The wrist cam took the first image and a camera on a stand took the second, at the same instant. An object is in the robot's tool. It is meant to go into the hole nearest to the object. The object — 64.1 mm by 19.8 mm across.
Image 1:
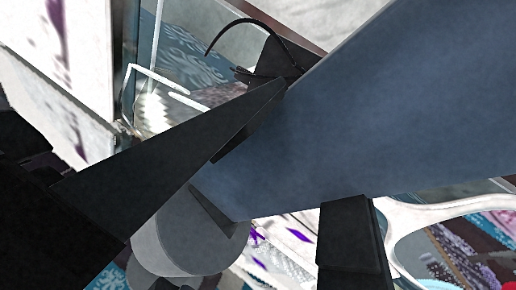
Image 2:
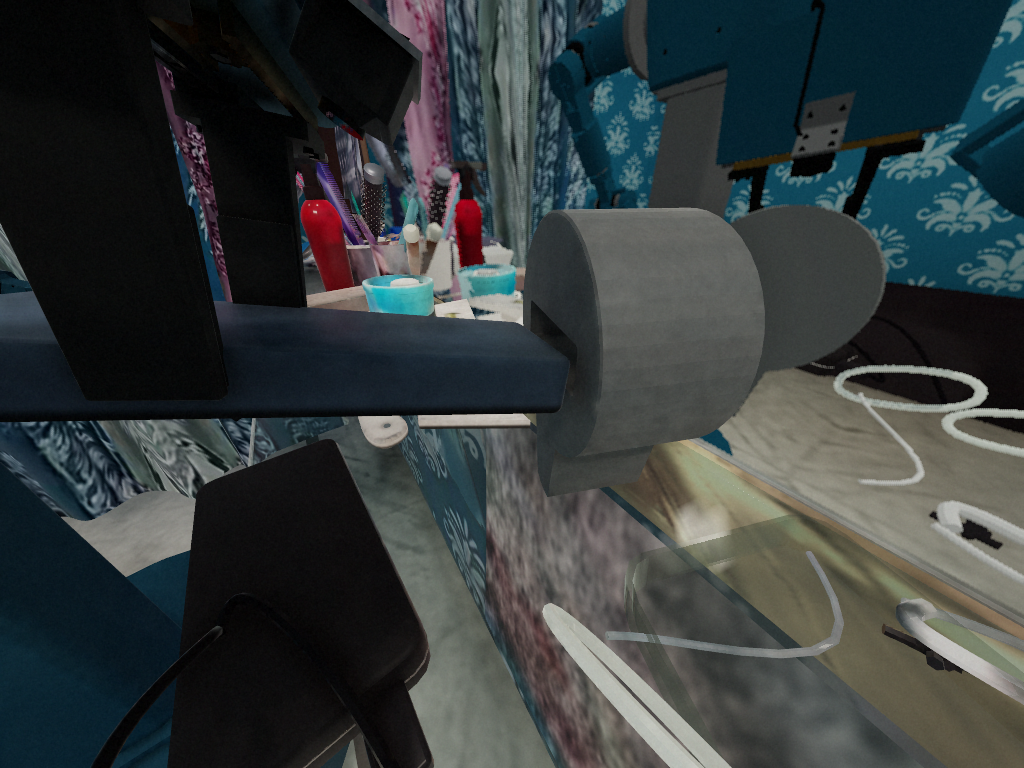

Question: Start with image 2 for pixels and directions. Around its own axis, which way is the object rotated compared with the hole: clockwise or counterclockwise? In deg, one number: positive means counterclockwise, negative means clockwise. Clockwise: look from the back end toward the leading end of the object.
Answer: 7

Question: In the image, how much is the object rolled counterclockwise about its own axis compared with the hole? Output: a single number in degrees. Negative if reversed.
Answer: 7

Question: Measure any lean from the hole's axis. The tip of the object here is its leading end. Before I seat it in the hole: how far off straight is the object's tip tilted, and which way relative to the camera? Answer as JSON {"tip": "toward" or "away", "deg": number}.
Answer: {"tip": "away", "deg": 7}

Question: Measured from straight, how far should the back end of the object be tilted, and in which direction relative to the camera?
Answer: 7°, away from the camera

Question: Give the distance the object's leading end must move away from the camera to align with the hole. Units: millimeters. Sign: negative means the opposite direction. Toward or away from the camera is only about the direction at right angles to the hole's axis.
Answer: 8.0

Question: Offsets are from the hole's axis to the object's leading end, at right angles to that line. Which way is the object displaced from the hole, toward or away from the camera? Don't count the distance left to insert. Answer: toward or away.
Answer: toward

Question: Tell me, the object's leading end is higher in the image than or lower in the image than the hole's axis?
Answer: Lower

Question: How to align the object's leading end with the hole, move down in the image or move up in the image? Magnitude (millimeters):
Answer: Up, 7.8 mm

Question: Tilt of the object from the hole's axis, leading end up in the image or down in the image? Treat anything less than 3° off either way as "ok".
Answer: Down

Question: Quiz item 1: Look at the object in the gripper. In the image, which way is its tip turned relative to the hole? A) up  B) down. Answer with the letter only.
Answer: B
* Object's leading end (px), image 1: (215, 193)
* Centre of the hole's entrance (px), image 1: (215, 206)
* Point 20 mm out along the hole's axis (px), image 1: (228, 201)
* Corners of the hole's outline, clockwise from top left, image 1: (186, 187), (201, 174), (239, 222), (229, 240)
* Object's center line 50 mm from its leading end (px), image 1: (246, 179)
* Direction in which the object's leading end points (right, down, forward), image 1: [-0.65, 0.42, 0.64]
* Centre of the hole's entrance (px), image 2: (548, 340)
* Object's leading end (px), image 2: (538, 359)
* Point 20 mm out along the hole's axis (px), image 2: (505, 344)
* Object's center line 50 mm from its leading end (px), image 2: (416, 355)
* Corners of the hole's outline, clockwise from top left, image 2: (531, 299), (577, 347), (572, 398), (530, 337)
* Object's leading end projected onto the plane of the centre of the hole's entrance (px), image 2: (555, 358)
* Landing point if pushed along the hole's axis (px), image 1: (211, 195)

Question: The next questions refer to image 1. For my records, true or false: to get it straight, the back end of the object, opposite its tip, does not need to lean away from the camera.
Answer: False

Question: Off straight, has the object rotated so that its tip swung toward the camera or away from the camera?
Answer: Away from the camera

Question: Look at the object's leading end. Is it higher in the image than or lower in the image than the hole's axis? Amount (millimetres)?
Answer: Higher, 11.1 mm

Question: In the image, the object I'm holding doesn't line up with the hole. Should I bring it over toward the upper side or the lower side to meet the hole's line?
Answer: lower
